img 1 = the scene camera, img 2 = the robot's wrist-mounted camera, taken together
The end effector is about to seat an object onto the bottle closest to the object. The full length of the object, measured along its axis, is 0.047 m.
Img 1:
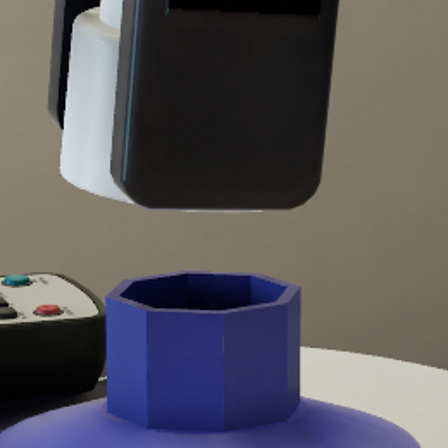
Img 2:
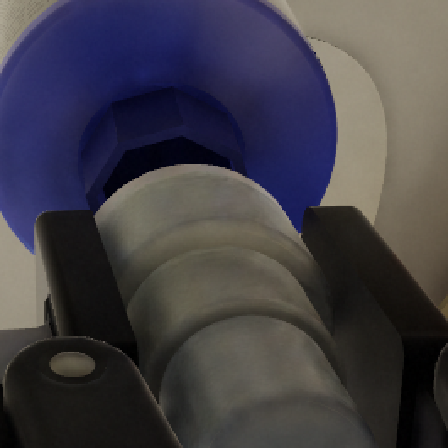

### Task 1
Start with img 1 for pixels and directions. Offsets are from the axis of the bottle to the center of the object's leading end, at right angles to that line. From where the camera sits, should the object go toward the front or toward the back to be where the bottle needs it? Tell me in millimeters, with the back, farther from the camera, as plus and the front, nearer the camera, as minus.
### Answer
+1.3 mm
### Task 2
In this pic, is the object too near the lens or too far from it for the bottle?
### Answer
Too near
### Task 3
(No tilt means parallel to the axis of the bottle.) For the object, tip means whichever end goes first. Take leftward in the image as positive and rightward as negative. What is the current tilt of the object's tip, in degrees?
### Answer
7°
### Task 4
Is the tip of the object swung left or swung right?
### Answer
It's swung left.
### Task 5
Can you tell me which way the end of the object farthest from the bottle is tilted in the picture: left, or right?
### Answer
Right
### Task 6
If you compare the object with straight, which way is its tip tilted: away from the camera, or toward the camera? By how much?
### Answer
Away from the camera, 2 degrees
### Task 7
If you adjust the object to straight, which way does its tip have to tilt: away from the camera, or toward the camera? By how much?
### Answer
Toward the camera, 2 degrees
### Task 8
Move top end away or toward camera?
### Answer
away
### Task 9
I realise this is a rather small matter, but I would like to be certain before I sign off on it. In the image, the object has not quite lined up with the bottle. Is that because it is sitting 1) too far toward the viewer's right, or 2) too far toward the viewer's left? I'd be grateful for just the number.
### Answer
2
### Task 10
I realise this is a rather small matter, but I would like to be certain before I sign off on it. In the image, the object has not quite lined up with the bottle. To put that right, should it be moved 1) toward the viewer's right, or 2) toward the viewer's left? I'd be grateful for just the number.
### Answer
1
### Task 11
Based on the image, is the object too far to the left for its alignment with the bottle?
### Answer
Yes
